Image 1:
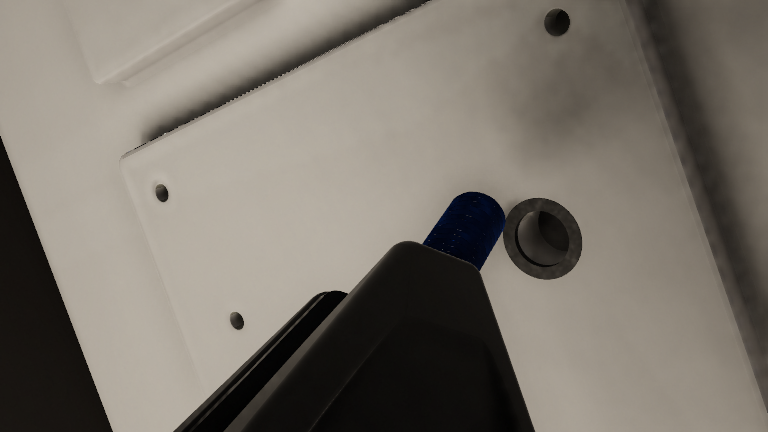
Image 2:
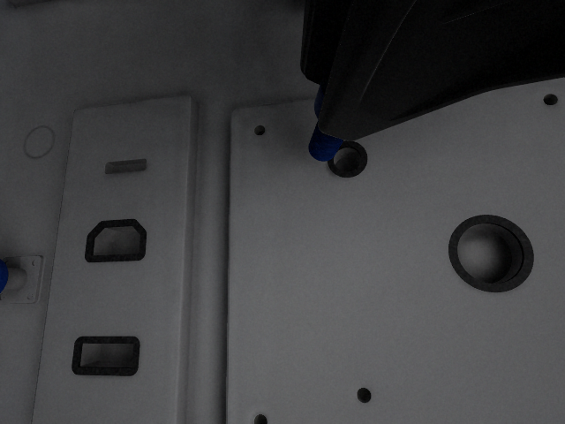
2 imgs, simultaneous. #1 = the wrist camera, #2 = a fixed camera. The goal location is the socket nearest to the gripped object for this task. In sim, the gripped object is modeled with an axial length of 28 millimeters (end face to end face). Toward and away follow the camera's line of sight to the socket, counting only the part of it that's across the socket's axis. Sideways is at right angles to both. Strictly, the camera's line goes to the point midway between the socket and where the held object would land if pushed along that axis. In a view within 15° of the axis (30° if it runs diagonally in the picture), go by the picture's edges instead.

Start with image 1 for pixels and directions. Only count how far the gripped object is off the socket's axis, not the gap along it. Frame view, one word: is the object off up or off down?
up
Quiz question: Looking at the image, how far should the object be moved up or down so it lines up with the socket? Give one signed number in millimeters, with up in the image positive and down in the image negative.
-8 mm
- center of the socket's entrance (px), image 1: (541, 239)
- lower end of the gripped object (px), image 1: (477, 216)
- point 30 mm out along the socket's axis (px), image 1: (444, 301)
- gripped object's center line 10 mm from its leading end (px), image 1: (454, 252)
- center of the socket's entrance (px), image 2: (347, 158)
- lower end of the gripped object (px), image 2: (322, 149)
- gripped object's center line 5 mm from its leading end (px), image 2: (325, 141)
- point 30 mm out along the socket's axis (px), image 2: (347, 111)
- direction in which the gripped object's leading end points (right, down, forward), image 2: [-0.10, 0.28, 0.95]
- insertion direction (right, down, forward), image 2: [0.18, 0.23, 0.96]
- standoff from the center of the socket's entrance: 13 mm
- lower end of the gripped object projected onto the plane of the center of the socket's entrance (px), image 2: (324, 165)
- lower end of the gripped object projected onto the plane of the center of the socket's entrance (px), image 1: (515, 196)
